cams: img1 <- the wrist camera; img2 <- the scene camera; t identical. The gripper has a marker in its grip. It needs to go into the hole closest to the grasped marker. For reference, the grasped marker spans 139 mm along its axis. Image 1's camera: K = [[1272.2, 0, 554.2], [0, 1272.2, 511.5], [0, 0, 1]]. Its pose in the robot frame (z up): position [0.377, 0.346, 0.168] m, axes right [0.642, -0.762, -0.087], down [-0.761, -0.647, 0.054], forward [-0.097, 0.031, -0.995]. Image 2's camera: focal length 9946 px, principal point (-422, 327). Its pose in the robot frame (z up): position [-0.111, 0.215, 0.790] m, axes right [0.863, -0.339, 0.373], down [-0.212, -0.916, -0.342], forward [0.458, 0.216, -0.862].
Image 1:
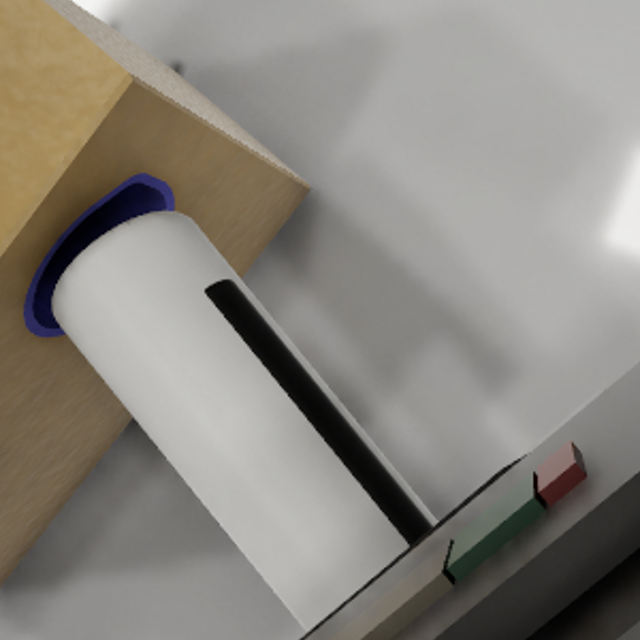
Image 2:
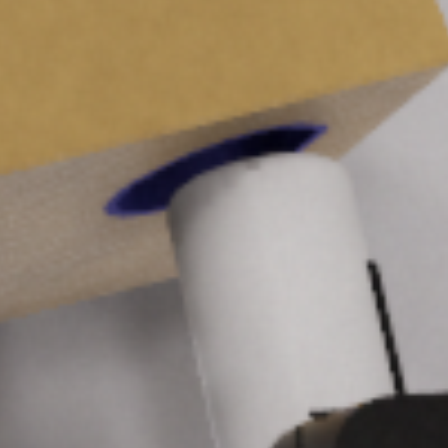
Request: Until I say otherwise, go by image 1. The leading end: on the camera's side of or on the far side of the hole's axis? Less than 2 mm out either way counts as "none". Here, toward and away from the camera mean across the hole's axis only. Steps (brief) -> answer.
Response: Image 1: leading end at (116, 259), hole at (103, 256)
Image 2: leading end at (254, 180), hole at (216, 168)
Let g be the gap along the axis, d the offset away from image 1's camera, and s the offset downward in image 1
s ≈ -0.6 mm
In image 1 it looks 1.1 mm out along the axis: 0.92 g + 0.4 d = 1.1
In image 2 it looks 2.8 mm across the axis (right is positive): -0.66 d - 0.75 s = 2.8
Solving: g = 2.7 mm, d = -3.6 mm
Answer: camera's side

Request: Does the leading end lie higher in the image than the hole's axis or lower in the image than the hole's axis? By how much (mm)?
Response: higher, 0.6 mm

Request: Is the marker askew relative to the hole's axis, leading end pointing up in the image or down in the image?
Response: up

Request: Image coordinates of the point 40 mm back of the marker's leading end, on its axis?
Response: (365, 566)

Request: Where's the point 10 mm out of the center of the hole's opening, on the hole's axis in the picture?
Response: (175, 318)

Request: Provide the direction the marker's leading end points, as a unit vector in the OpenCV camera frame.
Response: [-0.63, -0.77, 0.03]

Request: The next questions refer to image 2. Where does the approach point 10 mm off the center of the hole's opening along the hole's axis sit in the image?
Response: (255, 269)

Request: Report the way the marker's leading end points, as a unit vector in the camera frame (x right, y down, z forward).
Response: [-0.18, -0.93, 0.31]

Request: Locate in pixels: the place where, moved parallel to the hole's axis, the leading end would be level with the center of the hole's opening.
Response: (243, 153)

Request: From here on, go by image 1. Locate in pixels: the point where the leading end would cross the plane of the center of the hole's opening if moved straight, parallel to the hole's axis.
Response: (96, 242)
